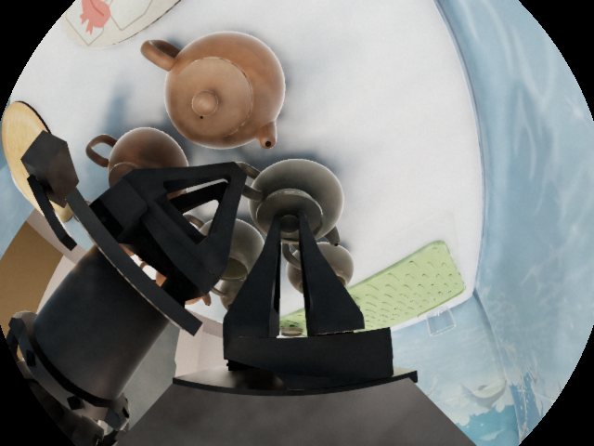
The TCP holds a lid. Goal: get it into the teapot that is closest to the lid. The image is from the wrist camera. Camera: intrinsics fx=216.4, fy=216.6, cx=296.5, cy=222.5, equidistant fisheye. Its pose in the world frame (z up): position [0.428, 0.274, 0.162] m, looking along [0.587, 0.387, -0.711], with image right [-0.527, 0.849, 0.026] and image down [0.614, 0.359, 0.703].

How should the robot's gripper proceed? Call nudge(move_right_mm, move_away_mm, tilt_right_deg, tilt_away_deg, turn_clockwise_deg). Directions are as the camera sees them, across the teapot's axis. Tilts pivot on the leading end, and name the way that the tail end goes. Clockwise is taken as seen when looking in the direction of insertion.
nudge(5.1, 20.0, 0, -5, 0)
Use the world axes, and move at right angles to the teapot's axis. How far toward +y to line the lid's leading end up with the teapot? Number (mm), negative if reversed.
14.9
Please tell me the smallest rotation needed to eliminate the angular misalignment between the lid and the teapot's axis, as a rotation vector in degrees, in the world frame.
[3, -4, 0]
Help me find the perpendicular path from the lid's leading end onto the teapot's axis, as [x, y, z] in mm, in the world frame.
[14.3, 14.9, 0.0]
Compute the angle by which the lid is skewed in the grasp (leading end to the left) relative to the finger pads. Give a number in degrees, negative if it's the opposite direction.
-1
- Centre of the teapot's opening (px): (296, 224)
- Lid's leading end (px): (289, 207)
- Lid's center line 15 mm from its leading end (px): (289, 223)
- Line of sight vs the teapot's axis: 45 degrees
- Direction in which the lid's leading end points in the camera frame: [-0.03, -0.76, 0.65]
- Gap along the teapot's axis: 3.1 mm
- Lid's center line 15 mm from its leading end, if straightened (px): (289, 222)
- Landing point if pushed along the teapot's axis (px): (289, 204)
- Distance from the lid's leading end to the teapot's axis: 20.7 mm
